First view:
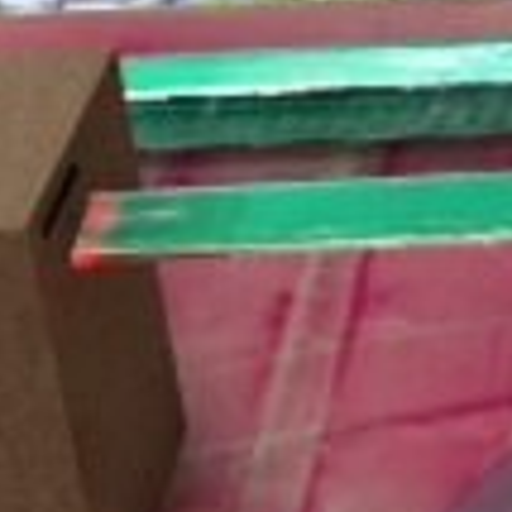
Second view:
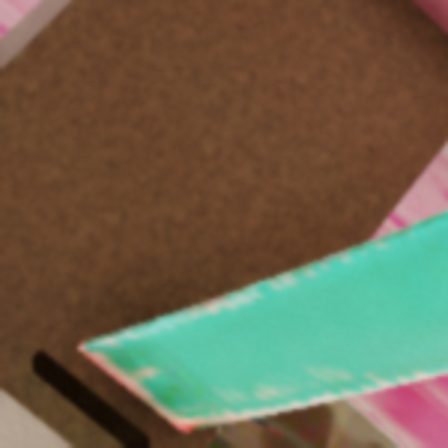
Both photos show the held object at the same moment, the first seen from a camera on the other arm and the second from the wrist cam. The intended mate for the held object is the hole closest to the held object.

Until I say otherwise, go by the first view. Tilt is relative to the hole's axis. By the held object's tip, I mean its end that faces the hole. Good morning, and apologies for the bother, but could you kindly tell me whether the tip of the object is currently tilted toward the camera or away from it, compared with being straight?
Toward
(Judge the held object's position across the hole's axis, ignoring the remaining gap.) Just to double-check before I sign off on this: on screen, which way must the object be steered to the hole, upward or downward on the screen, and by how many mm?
Upward, 3.9 mm
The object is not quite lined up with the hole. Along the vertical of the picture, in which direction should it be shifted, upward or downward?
Upward
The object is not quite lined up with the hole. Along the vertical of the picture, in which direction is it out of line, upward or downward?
Downward
